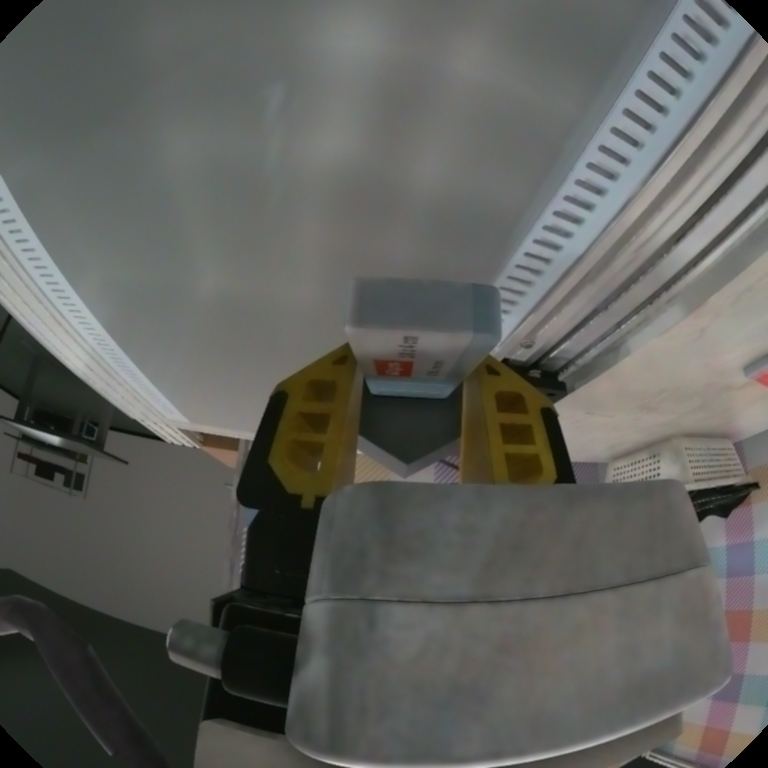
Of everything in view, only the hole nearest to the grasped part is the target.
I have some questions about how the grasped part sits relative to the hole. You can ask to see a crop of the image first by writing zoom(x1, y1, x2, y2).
zoom(210, 70, 590, 450)
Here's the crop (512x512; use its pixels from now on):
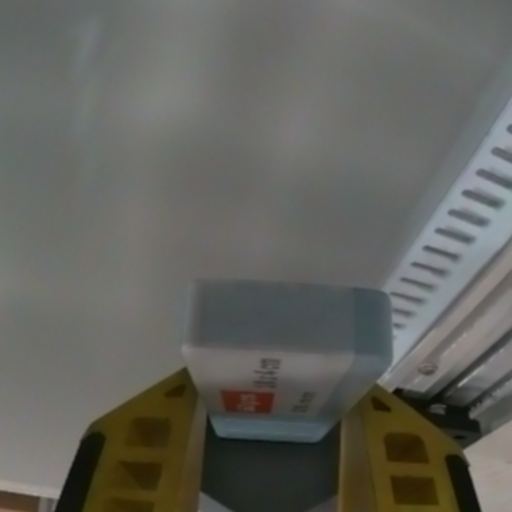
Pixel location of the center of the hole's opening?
(269, 424)
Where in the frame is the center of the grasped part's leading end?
(268, 421)
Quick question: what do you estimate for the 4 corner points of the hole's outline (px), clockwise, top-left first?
(219, 404), (320, 408), (321, 444), (216, 440)
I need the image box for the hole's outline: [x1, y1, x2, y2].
[216, 404, 321, 444]
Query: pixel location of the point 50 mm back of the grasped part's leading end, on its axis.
(275, 388)
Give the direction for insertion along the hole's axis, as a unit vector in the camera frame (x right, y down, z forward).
[0.02, 0.41, 0.91]
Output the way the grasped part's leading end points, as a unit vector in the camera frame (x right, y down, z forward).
[0.03, 0.18, 0.98]
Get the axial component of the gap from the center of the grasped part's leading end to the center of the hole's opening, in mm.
1.5 mm
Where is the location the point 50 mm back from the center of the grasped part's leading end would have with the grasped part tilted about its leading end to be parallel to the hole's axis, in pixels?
(277, 347)
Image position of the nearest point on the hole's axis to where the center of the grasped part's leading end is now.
(269, 422)
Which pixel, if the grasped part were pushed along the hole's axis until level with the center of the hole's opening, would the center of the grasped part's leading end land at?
(268, 423)
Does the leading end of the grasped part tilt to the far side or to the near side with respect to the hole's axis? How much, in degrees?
Far side, 14 degrees
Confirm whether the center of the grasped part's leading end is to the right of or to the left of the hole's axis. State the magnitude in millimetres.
Left, 0.3 mm
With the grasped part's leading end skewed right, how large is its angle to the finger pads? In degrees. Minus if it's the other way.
0
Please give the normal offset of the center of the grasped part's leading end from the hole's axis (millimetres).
0.4 mm
